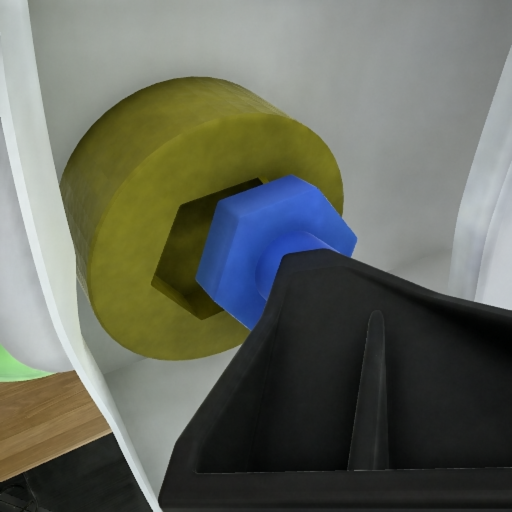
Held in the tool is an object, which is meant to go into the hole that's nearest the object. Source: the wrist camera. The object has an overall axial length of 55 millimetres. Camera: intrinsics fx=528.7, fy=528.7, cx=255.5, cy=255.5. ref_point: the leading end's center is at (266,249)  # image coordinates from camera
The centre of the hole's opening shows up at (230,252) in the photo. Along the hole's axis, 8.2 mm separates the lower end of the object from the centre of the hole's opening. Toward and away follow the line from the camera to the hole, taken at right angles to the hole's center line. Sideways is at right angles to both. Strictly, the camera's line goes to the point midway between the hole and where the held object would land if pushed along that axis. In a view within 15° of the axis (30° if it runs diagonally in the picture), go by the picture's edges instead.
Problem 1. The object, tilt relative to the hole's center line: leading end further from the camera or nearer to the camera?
further

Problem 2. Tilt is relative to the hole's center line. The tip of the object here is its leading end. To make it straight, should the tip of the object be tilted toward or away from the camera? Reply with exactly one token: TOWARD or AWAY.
TOWARD
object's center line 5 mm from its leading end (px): (274,255)
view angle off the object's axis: 37°
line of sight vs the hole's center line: 45°
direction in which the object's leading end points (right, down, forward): [-0.46, -0.39, 0.80]
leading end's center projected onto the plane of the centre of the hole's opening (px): (253,236)
